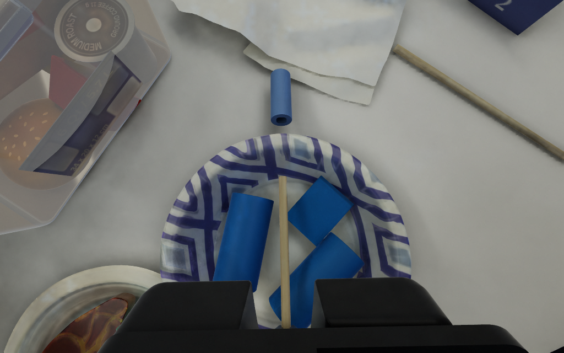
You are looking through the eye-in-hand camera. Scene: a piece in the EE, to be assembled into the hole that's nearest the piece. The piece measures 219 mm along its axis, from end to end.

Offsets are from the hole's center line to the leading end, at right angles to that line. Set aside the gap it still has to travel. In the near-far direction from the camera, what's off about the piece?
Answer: It's too far from the camera.
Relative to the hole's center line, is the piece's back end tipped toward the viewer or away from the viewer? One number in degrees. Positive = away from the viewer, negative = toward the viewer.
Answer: 1
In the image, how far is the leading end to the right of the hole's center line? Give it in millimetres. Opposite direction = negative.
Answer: 0.1
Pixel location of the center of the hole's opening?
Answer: x=281, y=120
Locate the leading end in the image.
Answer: x=282, y=177
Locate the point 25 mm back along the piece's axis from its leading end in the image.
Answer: x=283, y=215
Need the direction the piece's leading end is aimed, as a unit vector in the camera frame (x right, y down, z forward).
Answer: [-0.02, -0.95, 0.32]
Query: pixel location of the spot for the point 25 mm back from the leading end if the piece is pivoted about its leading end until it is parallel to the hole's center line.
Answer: x=283, y=215
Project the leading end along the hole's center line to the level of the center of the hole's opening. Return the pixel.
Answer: x=281, y=122
